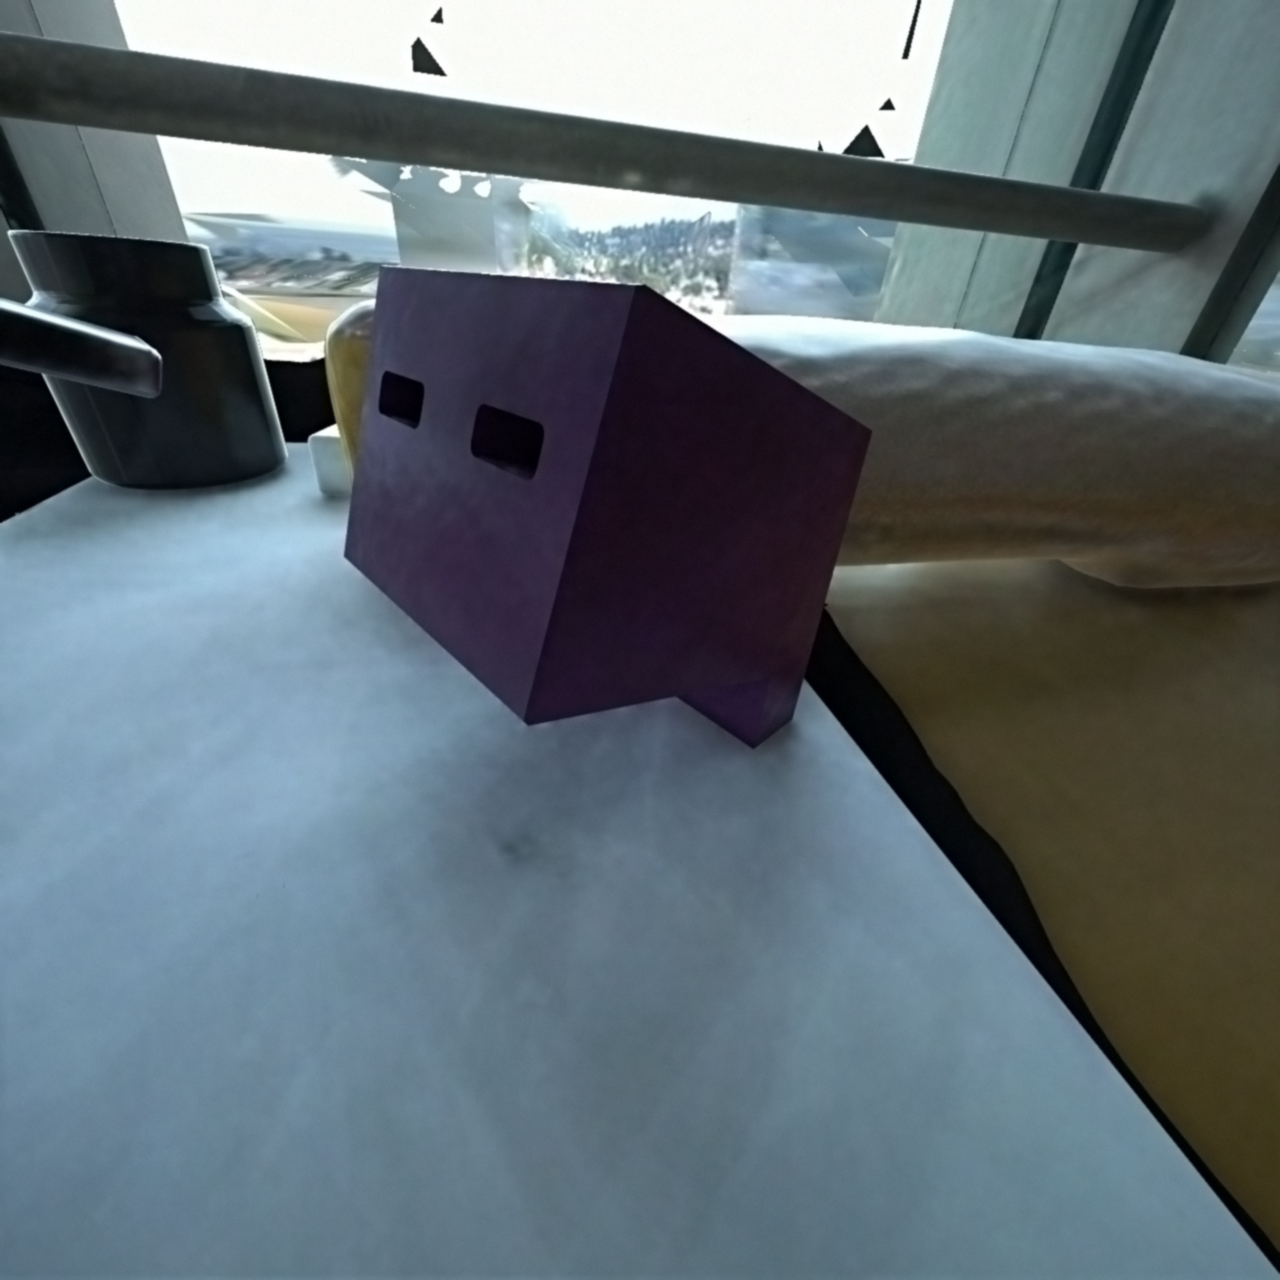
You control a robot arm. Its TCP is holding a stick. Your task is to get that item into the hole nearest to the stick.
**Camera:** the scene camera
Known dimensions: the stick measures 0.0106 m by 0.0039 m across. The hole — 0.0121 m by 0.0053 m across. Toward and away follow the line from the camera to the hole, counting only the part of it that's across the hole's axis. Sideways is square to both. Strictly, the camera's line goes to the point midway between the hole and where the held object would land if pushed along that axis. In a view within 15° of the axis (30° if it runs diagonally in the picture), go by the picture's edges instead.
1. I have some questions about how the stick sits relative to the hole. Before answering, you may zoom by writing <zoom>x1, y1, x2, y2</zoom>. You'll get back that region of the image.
<zoom>0, 90, 660, 750</zoom>
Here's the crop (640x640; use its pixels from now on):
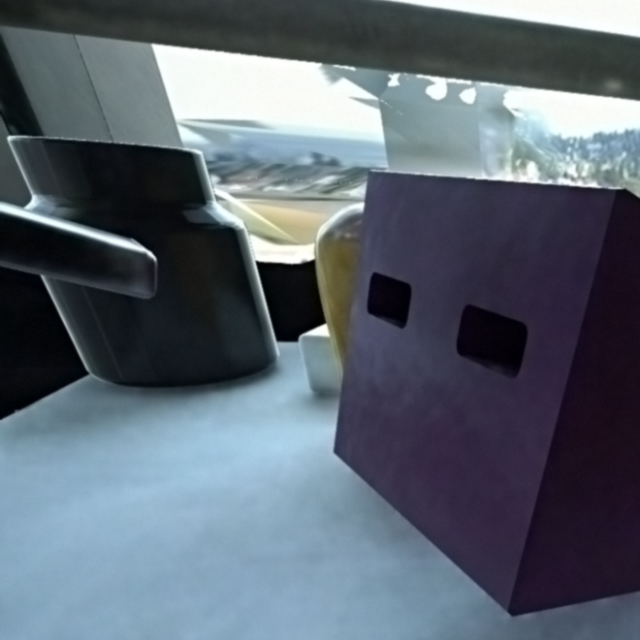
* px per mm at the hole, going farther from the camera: 3.5
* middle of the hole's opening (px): (387, 299)
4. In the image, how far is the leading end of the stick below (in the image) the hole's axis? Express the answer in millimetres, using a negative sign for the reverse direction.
3
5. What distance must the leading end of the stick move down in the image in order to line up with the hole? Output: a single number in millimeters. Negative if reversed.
-3
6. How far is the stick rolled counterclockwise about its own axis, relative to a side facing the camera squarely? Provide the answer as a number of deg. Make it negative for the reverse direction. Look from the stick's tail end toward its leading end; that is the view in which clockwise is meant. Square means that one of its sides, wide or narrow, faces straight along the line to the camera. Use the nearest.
-5
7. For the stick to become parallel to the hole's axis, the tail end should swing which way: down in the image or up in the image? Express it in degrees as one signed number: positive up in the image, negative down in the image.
-1
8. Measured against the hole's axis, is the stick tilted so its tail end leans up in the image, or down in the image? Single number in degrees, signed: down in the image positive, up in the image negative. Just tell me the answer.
-1
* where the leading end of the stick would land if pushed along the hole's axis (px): (408, 332)
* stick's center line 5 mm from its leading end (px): (69, 250)
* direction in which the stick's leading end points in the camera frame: [0.66, -0.03, 0.75]
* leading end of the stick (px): (150, 270)
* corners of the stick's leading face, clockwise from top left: (141, 241), (162, 254), (160, 303), (139, 284)
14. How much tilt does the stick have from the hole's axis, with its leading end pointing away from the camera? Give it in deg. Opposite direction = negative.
0
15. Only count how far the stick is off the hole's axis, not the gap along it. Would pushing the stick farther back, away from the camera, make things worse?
No
